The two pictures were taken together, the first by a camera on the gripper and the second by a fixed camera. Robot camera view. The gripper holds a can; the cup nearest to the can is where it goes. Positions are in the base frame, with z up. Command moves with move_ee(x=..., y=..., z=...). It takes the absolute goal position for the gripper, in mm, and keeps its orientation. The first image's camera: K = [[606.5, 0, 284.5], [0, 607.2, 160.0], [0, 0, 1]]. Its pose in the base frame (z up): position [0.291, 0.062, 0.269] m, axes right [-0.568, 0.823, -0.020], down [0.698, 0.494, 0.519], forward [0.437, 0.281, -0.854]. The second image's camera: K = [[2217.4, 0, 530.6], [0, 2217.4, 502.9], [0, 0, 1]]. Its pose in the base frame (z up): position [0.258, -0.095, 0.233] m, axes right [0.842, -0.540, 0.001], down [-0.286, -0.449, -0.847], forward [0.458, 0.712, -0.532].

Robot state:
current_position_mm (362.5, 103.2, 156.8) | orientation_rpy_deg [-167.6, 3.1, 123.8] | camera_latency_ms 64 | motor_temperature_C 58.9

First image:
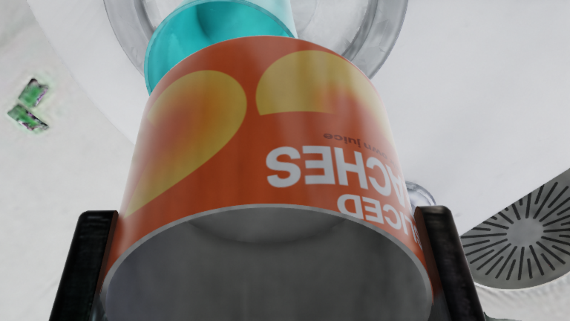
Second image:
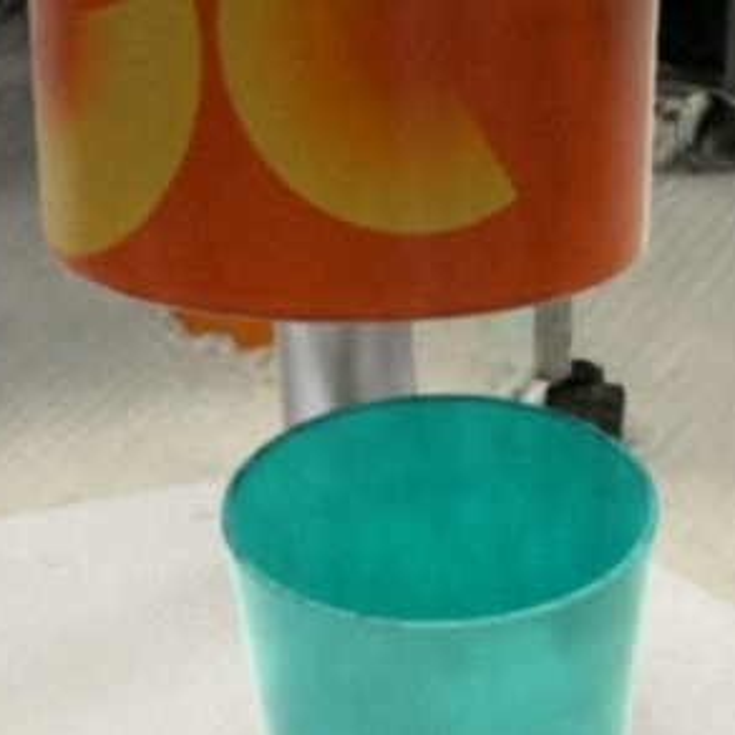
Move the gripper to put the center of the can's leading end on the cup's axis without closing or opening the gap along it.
move_ee(x=364.8, y=88.8, z=156.8)
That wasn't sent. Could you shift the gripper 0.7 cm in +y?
move_ee(x=362.5, y=110.2, z=156.8)
